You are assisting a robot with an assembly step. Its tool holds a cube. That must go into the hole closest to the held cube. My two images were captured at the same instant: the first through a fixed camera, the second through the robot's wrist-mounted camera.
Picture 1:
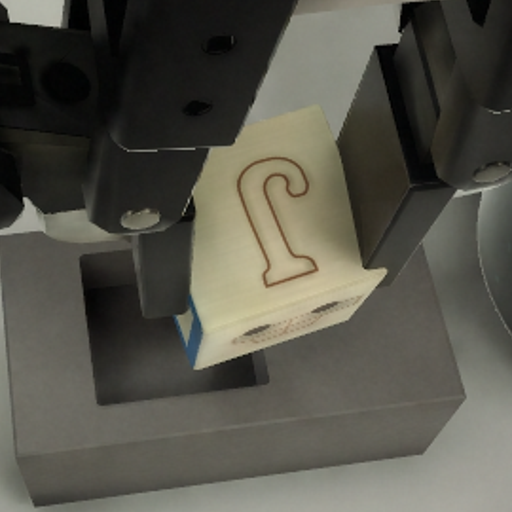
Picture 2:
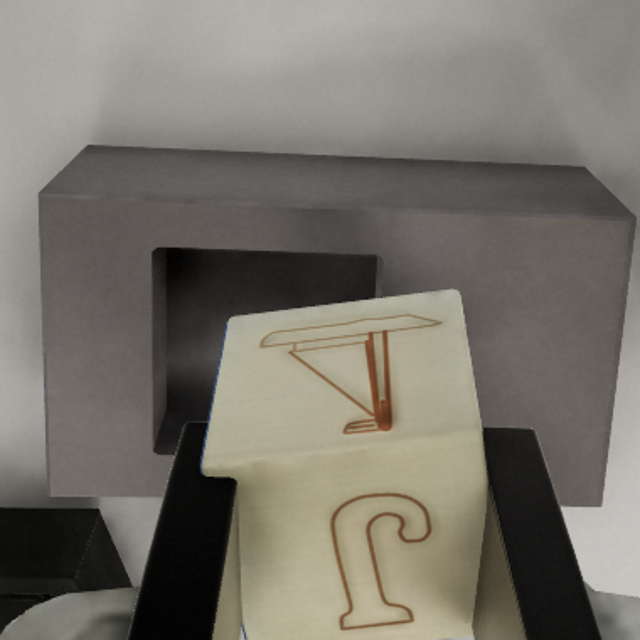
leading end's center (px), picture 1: [243, 270]
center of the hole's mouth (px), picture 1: [171, 317]
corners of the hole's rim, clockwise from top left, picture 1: [78, 255], [240, 236], [270, 384], [96, 406]
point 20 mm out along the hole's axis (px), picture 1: [174, 267]
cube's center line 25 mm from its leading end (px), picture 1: [260, 224]
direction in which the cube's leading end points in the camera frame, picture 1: [-0.04, 0.23, 0.97]
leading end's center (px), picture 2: [358, 393]
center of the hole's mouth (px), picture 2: [265, 357]
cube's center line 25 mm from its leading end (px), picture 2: [359, 525]
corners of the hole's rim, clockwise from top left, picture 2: [152, 246], [383, 255], [372, 460], [152, 454]
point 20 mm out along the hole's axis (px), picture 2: [258, 417]
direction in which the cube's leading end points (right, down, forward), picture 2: [-0.03, -0.47, 0.88]
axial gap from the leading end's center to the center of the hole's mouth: 14.1 mm
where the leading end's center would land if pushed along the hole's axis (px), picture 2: [355, 353]
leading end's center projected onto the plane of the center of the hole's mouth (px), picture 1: [237, 305]
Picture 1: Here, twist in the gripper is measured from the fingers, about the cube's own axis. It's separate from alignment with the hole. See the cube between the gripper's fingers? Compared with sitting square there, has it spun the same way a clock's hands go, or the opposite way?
It has spun the opposite way to a clock's hands, by 10°.
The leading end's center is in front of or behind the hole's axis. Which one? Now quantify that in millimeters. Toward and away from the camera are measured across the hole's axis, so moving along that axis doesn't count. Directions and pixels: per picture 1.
behind, 4.1 mm
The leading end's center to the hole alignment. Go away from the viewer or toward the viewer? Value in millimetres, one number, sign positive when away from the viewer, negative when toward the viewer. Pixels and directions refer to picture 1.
-4.1
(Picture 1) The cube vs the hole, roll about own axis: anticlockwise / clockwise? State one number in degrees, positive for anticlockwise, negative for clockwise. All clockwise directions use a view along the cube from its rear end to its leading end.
+11
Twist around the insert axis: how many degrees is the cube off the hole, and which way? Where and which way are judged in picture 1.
11°, counterclockwise
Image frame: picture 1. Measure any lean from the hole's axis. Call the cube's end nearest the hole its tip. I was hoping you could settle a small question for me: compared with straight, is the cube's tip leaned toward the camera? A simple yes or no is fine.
No
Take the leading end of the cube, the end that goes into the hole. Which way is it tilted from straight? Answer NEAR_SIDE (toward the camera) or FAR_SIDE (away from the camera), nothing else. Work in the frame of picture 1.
FAR_SIDE
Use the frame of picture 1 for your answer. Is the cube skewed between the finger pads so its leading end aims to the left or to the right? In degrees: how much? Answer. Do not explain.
right, 1 degree
